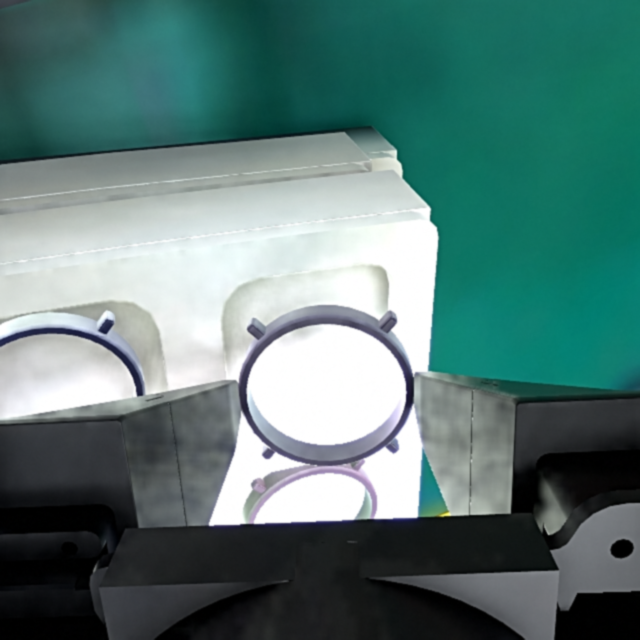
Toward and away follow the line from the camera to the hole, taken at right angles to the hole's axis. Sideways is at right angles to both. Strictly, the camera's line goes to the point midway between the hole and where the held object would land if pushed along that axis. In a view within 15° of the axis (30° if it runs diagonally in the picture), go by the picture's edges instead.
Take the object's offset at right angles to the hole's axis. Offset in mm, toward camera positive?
-1 mm
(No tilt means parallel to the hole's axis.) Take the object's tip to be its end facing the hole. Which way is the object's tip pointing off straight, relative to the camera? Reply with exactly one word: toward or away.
away
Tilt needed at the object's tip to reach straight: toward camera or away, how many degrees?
Toward, 12°
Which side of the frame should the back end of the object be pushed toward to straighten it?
Right
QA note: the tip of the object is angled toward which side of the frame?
Right
